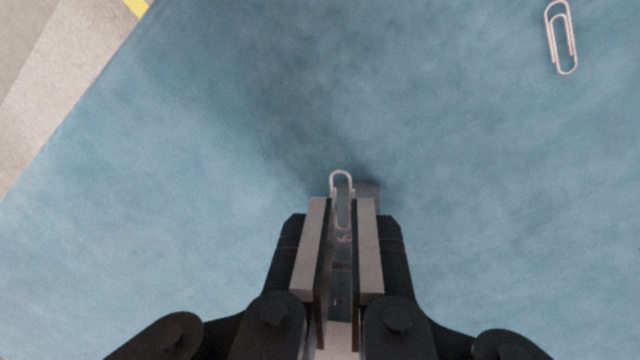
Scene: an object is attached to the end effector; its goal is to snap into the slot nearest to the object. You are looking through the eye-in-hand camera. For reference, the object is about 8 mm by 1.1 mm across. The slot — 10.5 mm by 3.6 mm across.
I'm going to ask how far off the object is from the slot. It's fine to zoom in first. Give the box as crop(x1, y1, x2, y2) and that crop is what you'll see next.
crop(280, 160, 410, 290)
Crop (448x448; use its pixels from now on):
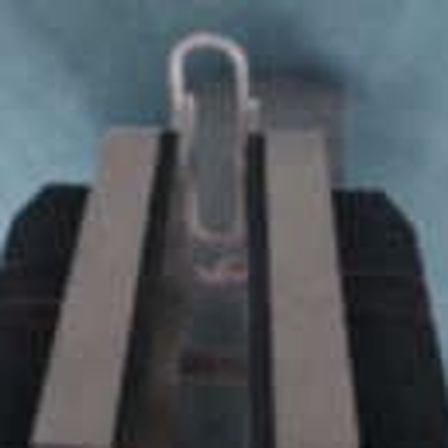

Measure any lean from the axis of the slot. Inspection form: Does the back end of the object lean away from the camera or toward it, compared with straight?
The back end leans 1.8° toward the camera.

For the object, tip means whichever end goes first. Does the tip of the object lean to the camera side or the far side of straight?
It leans to the far side, by 1.8°.

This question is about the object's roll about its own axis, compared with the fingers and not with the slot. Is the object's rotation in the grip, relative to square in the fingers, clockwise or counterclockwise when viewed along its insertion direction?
Clockwise

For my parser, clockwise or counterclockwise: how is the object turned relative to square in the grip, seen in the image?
clockwise

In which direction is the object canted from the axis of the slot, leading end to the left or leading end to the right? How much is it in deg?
left, 0.8°

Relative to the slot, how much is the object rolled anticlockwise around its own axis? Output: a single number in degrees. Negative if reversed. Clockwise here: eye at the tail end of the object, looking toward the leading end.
-4.1

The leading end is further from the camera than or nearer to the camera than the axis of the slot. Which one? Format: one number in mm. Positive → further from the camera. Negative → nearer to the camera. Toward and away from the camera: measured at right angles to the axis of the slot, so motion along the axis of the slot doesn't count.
1
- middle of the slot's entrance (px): [219, 366]
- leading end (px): [216, 282]
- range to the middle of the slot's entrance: 11.7 cm
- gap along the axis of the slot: 11 mm
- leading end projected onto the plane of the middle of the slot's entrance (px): [220, 361]
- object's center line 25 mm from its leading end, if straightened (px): [208, 61]
